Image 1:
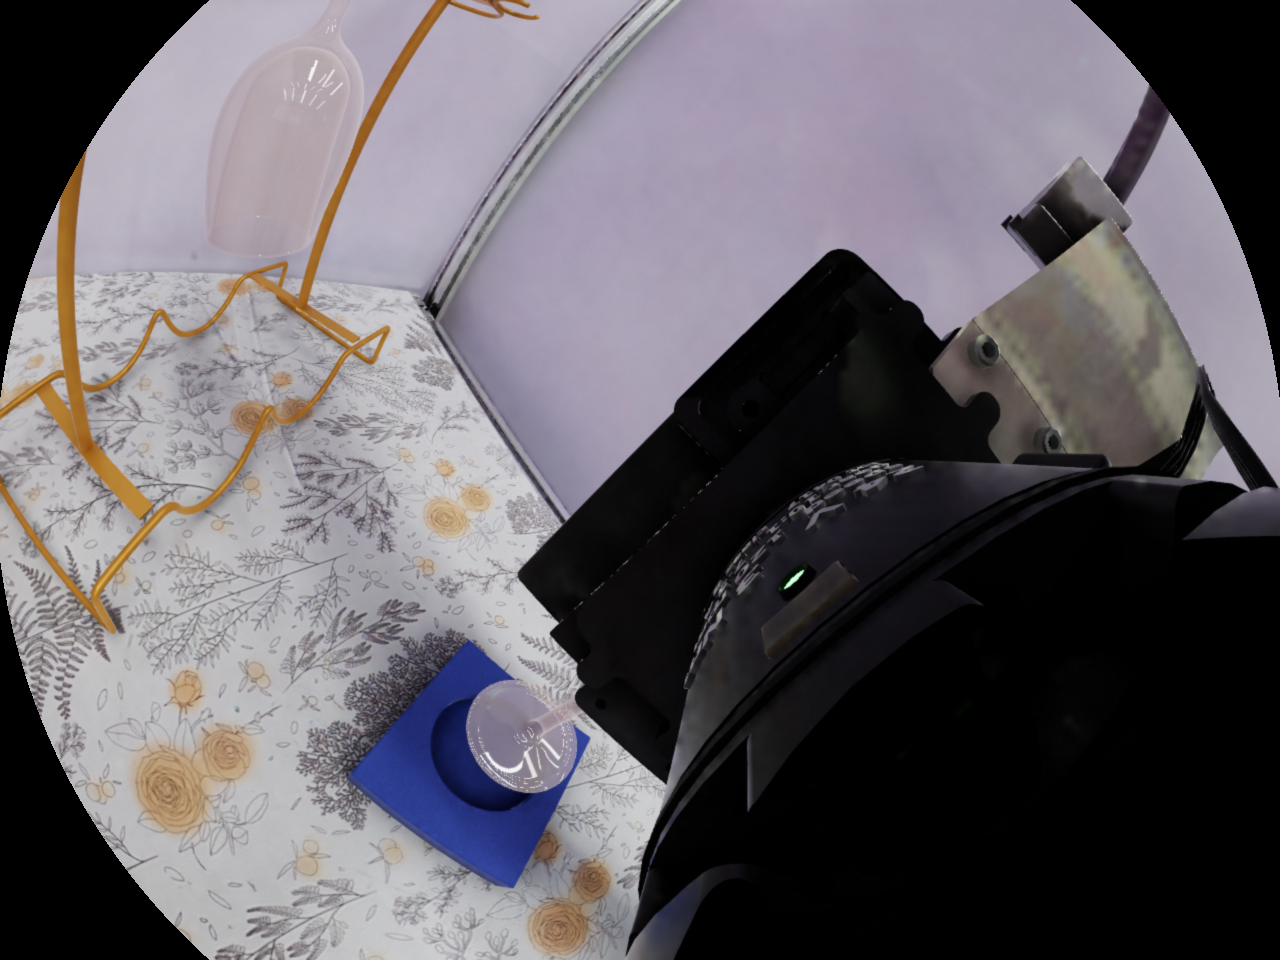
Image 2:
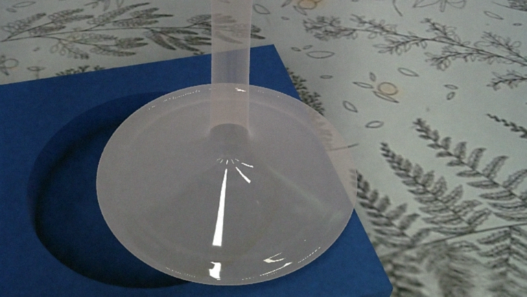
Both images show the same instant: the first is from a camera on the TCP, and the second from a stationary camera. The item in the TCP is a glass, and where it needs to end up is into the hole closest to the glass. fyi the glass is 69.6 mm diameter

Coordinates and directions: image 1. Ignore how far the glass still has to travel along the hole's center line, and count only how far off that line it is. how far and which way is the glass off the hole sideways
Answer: 15 mm right
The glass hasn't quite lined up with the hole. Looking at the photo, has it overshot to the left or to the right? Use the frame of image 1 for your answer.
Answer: It has overshot to the right.
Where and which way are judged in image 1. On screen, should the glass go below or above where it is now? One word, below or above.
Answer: below
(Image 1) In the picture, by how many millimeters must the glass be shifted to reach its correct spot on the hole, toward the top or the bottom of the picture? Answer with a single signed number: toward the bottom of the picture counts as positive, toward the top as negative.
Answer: +14 mm
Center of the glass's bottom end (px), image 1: (523, 735)
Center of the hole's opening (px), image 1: (491, 751)
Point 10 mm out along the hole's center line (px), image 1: (497, 748)
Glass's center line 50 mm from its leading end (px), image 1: (566, 711)
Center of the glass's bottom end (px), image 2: (228, 174)
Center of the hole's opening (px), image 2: (157, 176)
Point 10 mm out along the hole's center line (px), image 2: (154, 152)
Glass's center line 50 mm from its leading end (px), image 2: (231, 21)
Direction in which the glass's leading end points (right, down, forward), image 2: [-0.05, 0.68, 0.73]
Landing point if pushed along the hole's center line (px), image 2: (228, 188)
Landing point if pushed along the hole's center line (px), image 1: (518, 737)
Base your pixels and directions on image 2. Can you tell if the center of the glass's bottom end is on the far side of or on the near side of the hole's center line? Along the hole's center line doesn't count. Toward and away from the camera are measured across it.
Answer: Near side
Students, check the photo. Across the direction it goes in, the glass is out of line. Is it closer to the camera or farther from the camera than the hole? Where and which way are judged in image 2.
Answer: Closer
